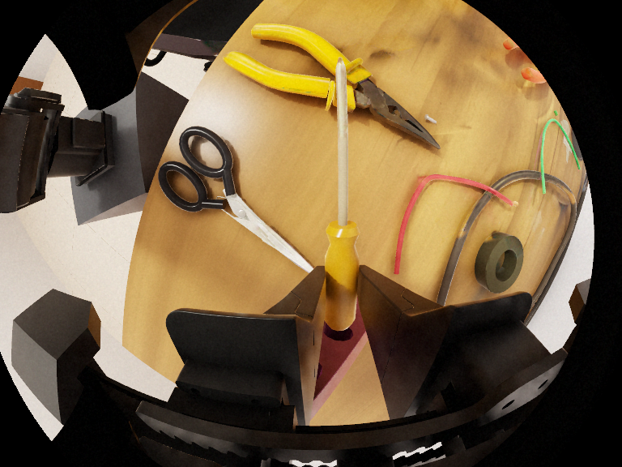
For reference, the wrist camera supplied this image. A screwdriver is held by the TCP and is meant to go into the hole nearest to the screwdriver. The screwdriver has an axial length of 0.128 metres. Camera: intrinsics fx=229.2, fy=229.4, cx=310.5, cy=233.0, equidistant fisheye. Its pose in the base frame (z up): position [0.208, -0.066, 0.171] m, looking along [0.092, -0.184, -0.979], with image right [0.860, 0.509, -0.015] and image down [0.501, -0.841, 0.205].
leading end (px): (338, 324)
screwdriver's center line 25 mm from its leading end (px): (340, 288)
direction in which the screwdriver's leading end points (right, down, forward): [0.03, 0.93, 0.37]
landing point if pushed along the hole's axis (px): (334, 338)
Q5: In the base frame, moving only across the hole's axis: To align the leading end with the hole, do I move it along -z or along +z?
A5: -z
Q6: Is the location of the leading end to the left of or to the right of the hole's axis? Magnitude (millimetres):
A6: 1 mm left
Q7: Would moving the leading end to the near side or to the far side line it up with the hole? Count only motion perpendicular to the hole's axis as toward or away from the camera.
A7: far side
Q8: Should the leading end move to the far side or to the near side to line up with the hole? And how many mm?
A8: 8 mm to the far side
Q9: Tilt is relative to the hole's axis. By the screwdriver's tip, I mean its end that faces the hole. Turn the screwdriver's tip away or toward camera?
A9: toward
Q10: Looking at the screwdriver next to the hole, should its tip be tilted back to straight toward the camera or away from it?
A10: Its tip should be tilted back toward the camera.
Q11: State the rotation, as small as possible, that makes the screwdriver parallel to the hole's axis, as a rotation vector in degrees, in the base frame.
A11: [-9, -4, -11]
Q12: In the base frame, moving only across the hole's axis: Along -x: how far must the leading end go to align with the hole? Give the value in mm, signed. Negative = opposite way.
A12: -2
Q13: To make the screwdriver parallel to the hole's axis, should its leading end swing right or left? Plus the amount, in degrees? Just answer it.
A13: 9 degrees left
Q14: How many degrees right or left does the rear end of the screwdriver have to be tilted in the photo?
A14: 9° right.
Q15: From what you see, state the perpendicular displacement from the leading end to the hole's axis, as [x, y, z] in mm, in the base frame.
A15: [2.4, 0.9, -8.0]
